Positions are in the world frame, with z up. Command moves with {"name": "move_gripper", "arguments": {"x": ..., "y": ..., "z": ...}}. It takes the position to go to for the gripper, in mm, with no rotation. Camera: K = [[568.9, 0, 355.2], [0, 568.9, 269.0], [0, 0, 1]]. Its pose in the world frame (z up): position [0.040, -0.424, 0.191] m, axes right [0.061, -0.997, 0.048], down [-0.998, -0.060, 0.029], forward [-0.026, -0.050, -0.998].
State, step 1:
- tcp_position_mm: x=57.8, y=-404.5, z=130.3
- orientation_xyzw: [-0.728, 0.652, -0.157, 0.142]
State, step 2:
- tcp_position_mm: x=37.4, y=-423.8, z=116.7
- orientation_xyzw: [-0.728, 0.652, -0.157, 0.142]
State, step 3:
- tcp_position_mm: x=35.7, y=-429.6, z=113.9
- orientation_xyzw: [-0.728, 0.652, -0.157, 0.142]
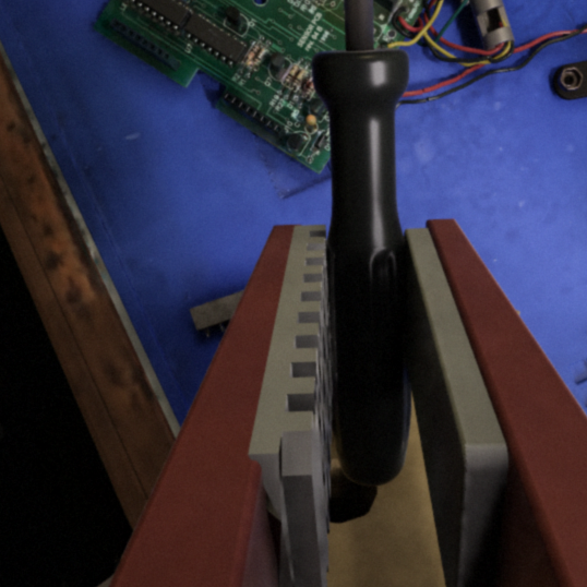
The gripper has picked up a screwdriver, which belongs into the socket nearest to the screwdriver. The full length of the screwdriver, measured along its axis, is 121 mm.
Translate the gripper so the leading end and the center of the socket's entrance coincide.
{"name": "move_gripper", "arguments": {"x": 30.2, "y": -424.8, "z": 108.3}}
